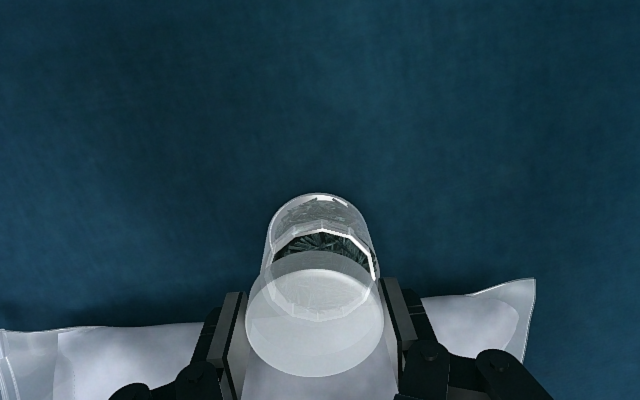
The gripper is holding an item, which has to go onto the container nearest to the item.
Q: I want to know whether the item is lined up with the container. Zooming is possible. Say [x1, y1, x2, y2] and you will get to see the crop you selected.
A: [200, 160, 440, 400]
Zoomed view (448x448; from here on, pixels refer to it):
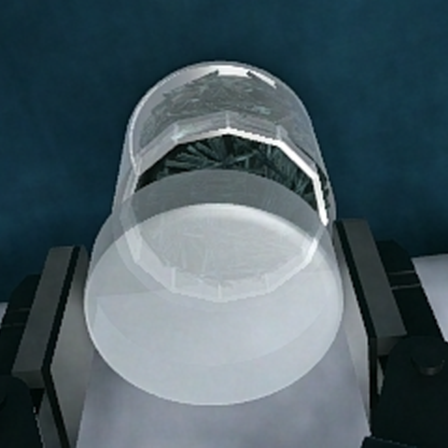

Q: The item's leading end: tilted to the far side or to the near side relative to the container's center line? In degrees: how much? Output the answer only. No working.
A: near side, 1°

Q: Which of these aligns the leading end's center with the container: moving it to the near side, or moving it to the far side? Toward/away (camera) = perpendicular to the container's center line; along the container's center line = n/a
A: near side

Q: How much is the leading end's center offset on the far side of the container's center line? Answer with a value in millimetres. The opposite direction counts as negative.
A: 6.6

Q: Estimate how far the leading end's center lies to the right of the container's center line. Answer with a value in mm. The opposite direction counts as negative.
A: -3.0

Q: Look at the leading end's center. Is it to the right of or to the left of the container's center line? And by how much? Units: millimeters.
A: left, 3.0 mm

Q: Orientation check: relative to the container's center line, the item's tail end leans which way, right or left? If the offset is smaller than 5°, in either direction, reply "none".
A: none
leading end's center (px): (213, 273)
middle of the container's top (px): (224, 220)
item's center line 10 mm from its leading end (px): (214, 305)
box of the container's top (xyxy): [122, 130, 323, 300]
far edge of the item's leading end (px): (218, 365)
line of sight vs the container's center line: 35°
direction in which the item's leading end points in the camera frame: [-0.03, -0.42, 0.91]
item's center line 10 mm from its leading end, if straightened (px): (214, 304)
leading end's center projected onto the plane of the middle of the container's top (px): (212, 244)
